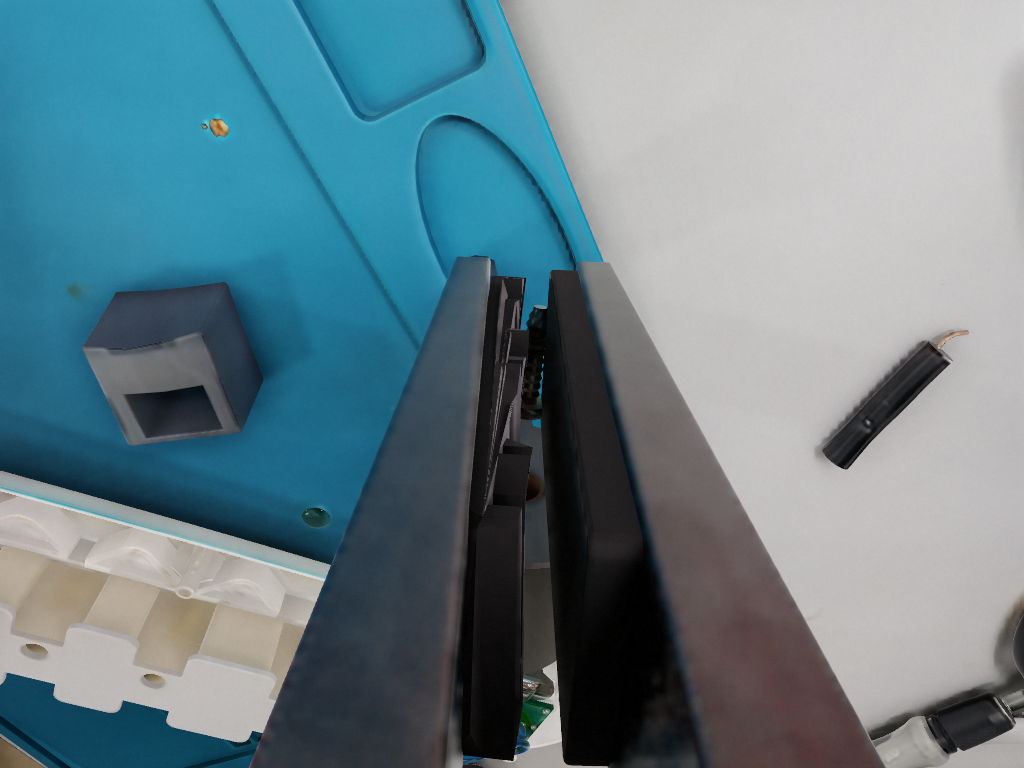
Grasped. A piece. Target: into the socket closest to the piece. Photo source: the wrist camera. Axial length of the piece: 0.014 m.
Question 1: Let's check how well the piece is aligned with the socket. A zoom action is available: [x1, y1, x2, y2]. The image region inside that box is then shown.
[350, 270, 630, 550]
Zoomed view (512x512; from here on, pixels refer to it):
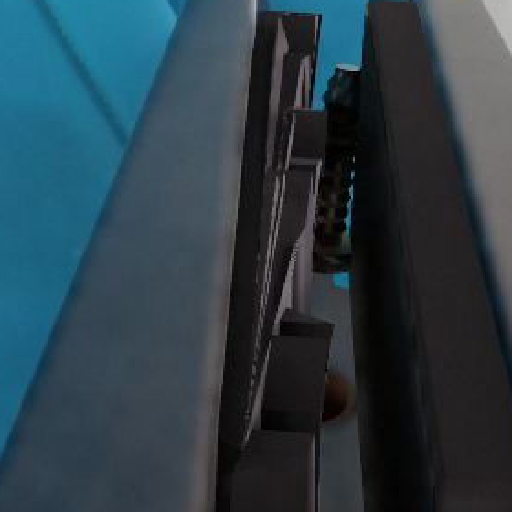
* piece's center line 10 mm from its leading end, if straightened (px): [345, 136]
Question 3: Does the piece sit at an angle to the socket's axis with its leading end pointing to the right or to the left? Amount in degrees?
right, 2°
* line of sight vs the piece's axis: 65°
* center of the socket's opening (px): [300, 391]
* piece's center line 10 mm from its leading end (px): [343, 123]
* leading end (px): [319, 266]
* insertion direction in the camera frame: [-0.15, 0.82, 0.55]
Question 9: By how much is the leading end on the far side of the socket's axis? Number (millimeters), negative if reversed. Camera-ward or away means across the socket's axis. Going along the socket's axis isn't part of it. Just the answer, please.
2.5
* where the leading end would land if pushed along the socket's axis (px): [299, 367]
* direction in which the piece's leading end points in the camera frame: [-0.14, 0.91, 0.39]
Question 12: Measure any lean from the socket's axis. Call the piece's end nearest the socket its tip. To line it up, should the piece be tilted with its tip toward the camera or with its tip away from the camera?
Tilt it 11° with its tip away from the camera.
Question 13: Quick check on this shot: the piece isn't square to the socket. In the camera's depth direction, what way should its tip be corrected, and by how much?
Away from the camera, 11°
